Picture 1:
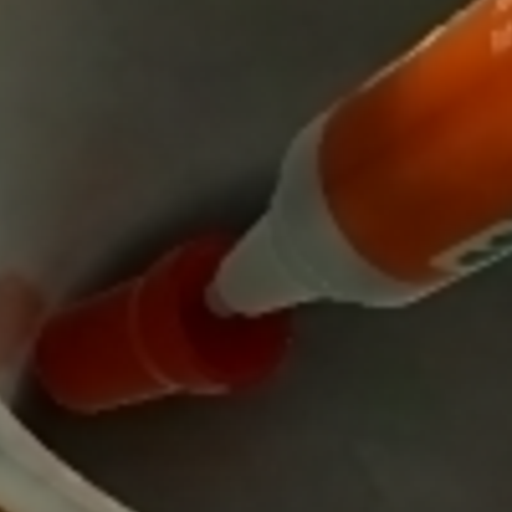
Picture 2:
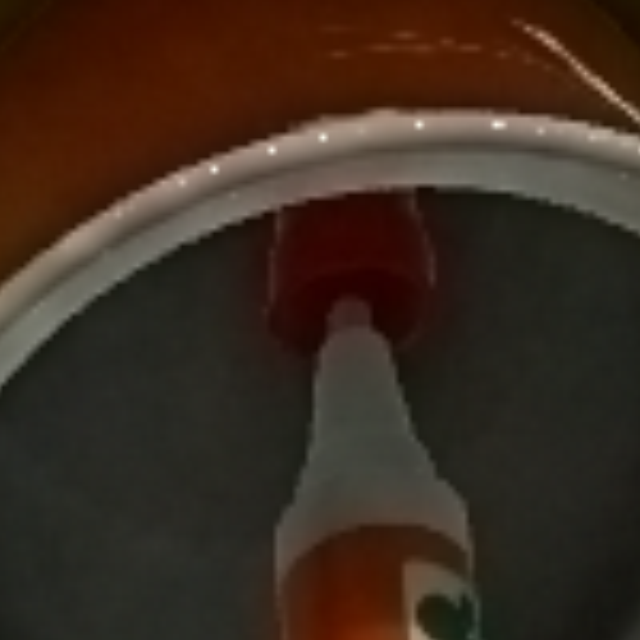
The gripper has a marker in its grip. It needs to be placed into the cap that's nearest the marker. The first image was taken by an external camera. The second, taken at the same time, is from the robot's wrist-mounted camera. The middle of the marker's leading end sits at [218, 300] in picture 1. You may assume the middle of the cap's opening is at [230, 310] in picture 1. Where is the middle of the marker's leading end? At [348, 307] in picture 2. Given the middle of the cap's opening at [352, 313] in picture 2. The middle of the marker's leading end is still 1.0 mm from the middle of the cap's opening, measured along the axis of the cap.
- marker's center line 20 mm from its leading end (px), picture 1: [334, 229]
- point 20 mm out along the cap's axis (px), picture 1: [375, 265]
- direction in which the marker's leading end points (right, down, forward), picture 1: [-0.43, 0.23, 0.87]
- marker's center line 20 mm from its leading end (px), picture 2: [366, 489]
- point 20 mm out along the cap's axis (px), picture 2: [364, 517]
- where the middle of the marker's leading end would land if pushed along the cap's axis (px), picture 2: [348, 297]
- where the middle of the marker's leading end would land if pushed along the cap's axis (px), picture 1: [212, 302]

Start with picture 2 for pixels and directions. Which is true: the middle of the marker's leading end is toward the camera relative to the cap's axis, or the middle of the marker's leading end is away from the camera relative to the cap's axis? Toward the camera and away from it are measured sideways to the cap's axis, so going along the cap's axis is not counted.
toward

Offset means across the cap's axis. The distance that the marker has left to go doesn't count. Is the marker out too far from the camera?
No

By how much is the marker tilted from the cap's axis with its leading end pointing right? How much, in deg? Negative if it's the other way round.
-2

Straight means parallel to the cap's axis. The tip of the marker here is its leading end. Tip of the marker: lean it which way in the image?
Right

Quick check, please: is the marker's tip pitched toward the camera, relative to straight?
No

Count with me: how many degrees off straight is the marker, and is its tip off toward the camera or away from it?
10 degrees, away from the camera.

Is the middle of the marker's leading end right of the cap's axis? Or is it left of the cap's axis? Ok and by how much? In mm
0 mm

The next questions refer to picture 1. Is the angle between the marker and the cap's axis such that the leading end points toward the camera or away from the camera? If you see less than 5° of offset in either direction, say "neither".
away

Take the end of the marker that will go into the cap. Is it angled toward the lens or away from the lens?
Away from the lens
